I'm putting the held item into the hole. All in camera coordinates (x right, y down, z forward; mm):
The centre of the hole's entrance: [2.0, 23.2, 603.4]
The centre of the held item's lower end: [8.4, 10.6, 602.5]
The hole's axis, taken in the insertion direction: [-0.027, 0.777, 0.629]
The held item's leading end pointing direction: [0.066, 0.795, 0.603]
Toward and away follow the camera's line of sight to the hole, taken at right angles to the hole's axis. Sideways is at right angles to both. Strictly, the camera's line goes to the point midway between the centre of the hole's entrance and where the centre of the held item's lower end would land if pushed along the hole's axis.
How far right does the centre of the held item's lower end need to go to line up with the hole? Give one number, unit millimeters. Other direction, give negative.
-6
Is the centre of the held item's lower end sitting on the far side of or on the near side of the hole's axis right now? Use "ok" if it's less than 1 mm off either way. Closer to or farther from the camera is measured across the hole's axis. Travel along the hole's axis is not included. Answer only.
far side
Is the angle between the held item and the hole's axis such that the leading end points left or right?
right
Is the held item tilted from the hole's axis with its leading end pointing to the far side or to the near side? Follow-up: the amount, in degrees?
2 degrees to the near side
